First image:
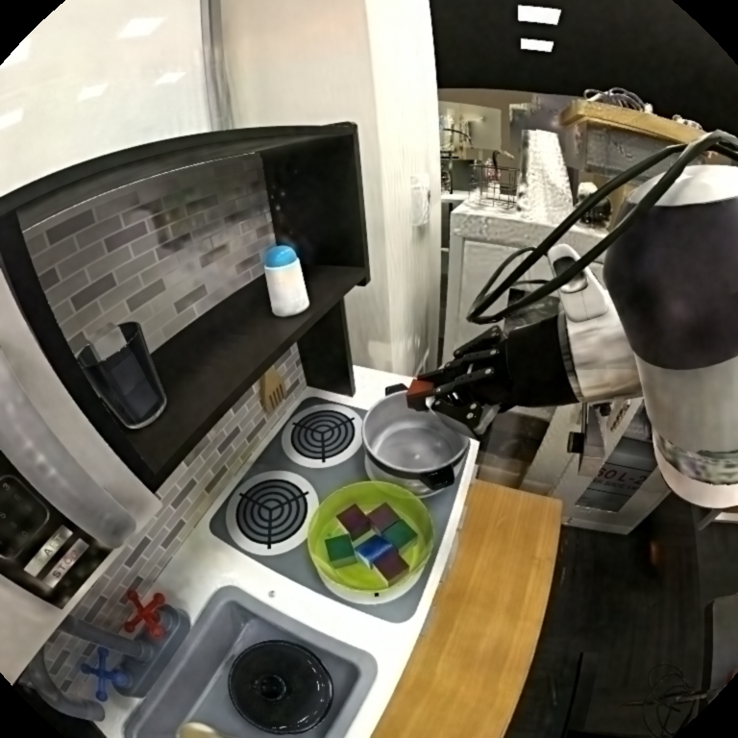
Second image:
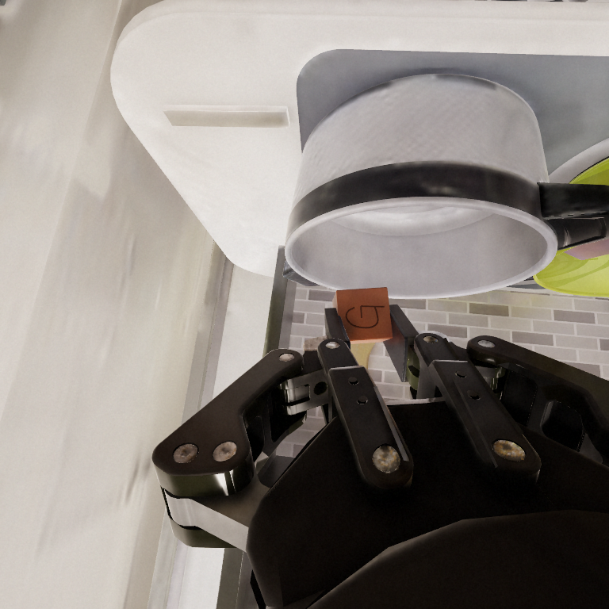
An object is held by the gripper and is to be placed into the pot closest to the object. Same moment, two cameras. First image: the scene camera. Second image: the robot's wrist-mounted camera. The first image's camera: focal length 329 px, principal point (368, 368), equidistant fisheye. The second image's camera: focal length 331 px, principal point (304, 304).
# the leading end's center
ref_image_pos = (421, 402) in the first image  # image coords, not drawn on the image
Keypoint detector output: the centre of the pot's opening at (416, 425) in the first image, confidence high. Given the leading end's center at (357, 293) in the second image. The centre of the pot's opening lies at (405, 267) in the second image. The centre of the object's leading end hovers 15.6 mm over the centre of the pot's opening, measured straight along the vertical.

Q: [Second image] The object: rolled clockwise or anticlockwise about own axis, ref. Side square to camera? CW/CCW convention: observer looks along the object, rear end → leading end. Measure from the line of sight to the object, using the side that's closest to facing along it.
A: clockwise
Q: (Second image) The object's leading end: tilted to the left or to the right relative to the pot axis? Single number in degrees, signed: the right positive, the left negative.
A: -9
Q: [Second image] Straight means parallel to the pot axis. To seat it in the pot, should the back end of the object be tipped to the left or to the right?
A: left
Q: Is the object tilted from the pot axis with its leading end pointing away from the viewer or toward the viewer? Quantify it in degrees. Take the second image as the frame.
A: 4° toward
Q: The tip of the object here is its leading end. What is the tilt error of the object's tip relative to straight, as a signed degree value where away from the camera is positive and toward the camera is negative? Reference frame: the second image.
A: -4°
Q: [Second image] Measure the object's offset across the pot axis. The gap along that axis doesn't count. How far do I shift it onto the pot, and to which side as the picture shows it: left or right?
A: 23 mm to the right
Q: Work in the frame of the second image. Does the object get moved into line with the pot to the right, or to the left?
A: right
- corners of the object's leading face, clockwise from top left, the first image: (415, 392), (434, 396), (428, 412), (407, 408)
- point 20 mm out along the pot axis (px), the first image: (416, 413)
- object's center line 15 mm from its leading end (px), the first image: (420, 393)
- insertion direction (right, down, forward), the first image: [0.08, 0.79, 0.61]
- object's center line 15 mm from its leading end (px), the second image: (360, 322)
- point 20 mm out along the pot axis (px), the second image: (404, 305)
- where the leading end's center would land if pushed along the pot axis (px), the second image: (359, 265)
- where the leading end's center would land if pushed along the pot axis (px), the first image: (421, 411)
